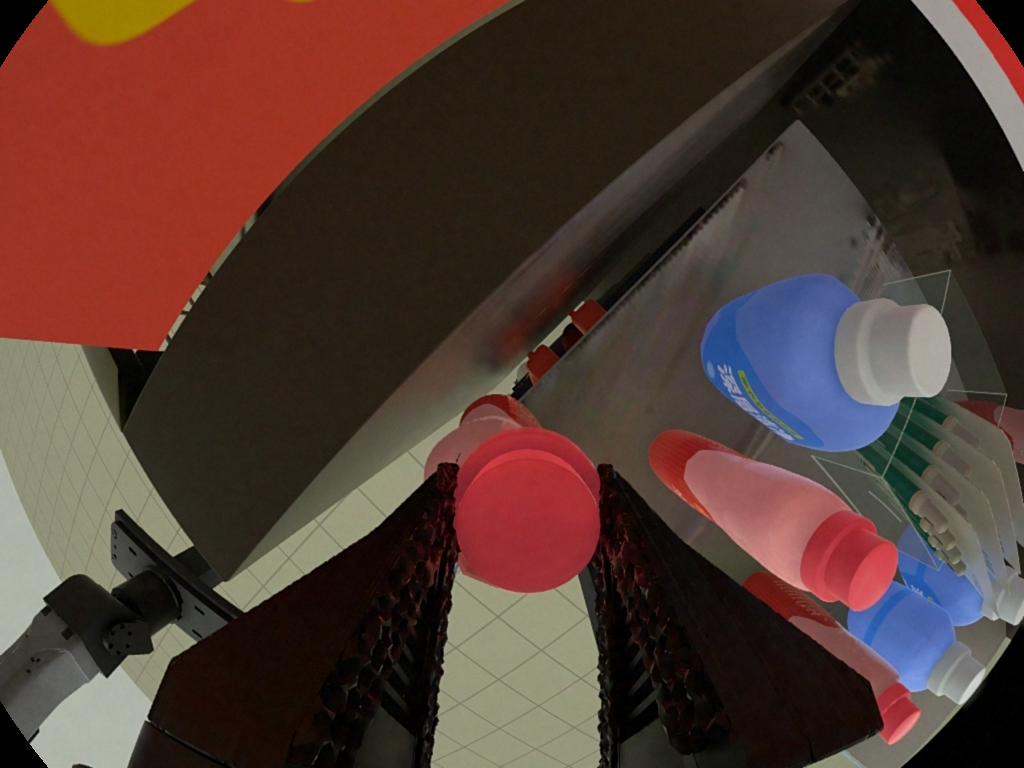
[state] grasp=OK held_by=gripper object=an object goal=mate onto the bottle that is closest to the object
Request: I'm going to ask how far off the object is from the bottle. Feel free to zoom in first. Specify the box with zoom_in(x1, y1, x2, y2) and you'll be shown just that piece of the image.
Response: zoom_in(320, 240, 730, 650)
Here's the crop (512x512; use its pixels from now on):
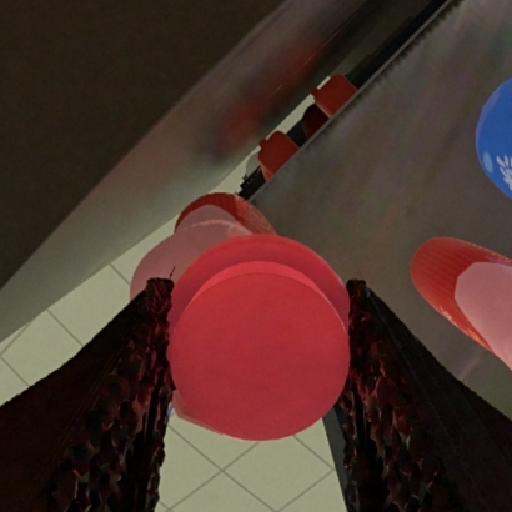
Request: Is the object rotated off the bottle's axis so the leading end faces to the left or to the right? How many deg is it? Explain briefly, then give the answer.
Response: Leading end at (259, 322)
20 mm back along its center line: (259, 350)
If it were straight, that would be at (260, 359)
The difference has a component of 2.0 px to the left
At about 6.09 px/mm, that's 2.0 / 6.09 = 0.3 mm
Its back end leans asin(0.3 / 20) = 1° that way, so its leading end points to the right
Answer: Right, 1°
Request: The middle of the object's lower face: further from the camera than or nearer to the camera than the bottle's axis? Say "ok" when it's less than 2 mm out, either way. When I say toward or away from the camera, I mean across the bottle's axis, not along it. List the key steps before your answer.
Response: Leading end at (259, 322), bottle at (223, 380)
Gap along the axis ≈ 13.2 mm
Pushed straight on, it lands at (258, 305)
Its miss has a component of 77.1 px nearer to the camera
Scale that way ≈ 4.01 px/mm
Offset = 77.1 / 4.01 = 19.2 mm
Answer: Nearer
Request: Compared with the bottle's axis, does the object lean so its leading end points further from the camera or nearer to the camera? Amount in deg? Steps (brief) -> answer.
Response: If it were straight, the object would be seen about 18° from end-on
It's seen about 13° from end-on
Its back end leans 18 - 13 = 5° nearer to the camera, so its leading end points further from the camera
Answer: Further, 5°
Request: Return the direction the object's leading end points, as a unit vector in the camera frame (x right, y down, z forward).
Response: [0.03, 0.05, 1.00]
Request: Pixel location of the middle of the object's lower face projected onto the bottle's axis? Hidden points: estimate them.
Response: (219, 405)
